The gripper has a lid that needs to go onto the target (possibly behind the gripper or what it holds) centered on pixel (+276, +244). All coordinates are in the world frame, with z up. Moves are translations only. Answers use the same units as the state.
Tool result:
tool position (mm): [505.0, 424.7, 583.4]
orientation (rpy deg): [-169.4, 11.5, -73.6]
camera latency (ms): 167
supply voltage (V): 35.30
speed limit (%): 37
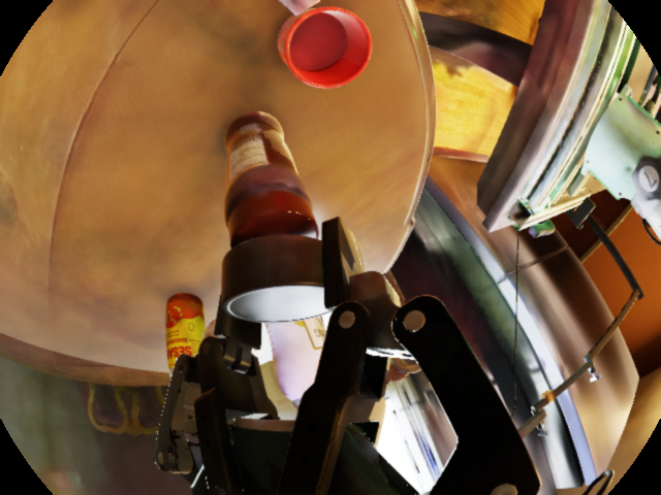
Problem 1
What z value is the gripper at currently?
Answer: 583.4 mm
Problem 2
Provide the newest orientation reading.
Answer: [-169.4, 11.5, -73.6]
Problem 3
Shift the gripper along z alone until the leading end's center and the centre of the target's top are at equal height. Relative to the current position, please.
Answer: [0.0, 0.0, -12.0]
